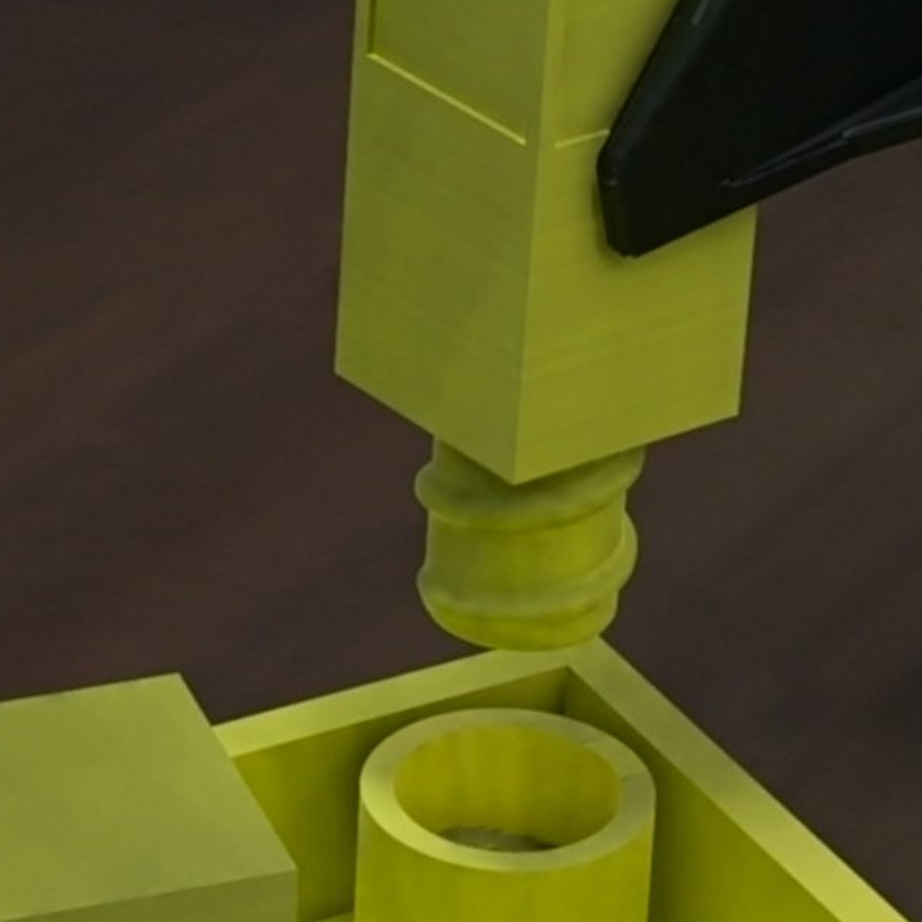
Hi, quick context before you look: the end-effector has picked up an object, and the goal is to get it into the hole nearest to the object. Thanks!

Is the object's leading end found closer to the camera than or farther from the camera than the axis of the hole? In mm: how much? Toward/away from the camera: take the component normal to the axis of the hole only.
3.5 mm closer

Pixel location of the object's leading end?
(517, 606)

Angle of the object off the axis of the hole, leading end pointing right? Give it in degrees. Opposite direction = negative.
-1

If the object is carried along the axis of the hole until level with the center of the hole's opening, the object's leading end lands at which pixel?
(506, 806)

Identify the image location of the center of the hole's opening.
(507, 788)

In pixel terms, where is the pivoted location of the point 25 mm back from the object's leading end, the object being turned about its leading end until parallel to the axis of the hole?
(529, 401)

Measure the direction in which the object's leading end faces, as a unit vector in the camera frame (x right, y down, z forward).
[-0.04, 0.88, 0.48]

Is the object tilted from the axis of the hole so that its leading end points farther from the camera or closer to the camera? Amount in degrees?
3° closer

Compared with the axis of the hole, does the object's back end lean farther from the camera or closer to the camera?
farther

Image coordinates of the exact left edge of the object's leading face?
(419, 600)

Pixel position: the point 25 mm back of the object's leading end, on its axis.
(533, 395)
